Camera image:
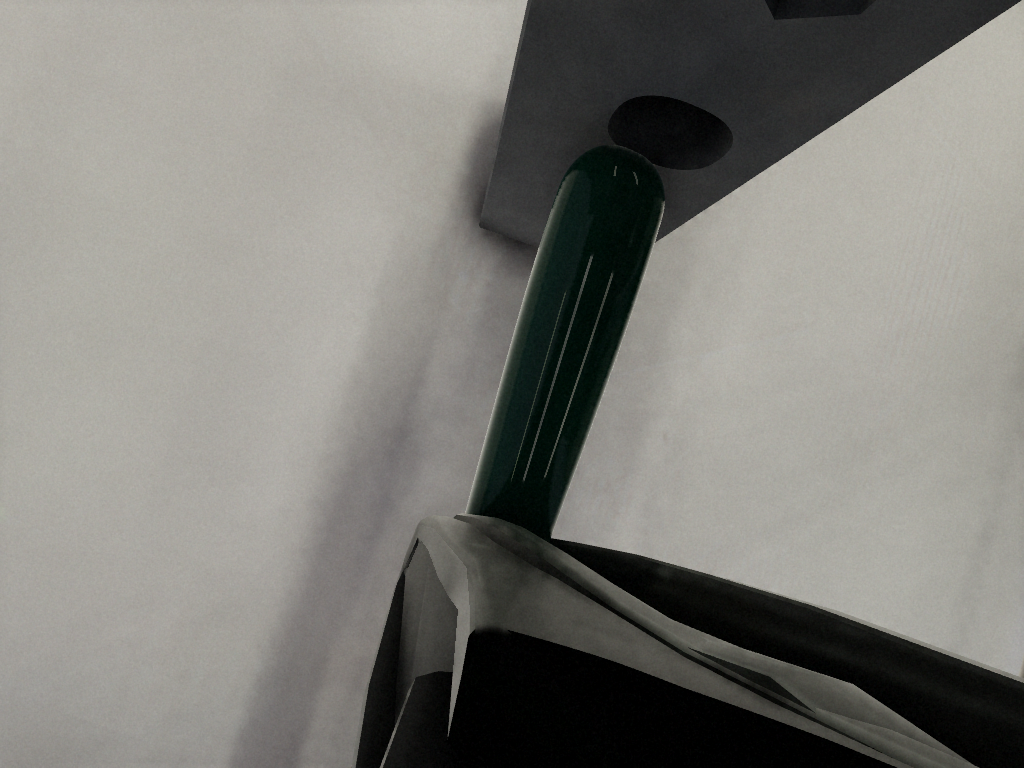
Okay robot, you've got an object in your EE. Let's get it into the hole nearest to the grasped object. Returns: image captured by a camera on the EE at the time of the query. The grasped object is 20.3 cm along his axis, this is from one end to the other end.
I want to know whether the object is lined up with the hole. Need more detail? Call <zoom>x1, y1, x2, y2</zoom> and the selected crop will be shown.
<zoom>440, 0, 990, 550</zoom>
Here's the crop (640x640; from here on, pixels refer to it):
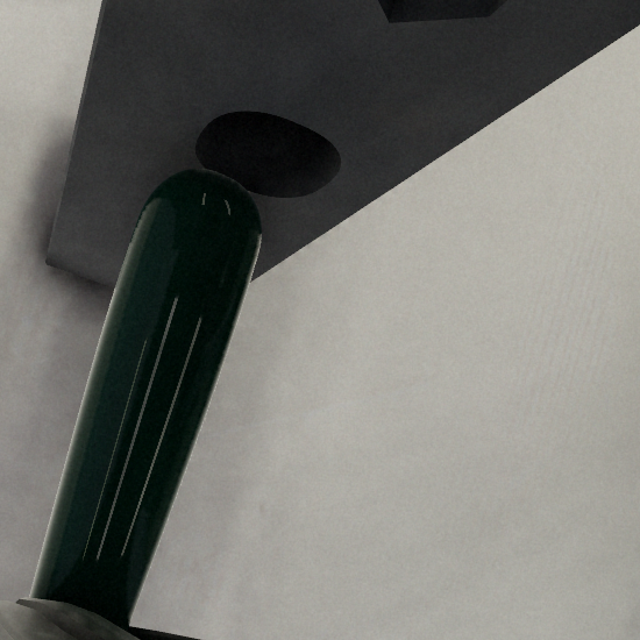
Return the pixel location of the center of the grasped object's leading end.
(215, 179)
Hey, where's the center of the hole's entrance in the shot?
(265, 159)
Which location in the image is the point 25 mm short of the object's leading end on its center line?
(154, 372)
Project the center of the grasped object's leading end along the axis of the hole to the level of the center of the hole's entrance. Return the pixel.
(221, 158)
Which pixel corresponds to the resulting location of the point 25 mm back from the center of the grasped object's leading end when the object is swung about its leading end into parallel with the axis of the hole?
(162, 372)
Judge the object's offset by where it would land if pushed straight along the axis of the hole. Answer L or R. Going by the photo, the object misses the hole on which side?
L
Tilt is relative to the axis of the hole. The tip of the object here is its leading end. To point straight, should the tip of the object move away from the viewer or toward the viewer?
away
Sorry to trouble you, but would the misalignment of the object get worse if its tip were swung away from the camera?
No
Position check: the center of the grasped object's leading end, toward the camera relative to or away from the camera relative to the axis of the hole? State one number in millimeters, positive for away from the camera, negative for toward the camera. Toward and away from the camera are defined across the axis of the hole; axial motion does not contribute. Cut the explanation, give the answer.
1.2
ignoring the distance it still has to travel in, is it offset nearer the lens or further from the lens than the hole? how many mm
further from the lens, 1.2 mm
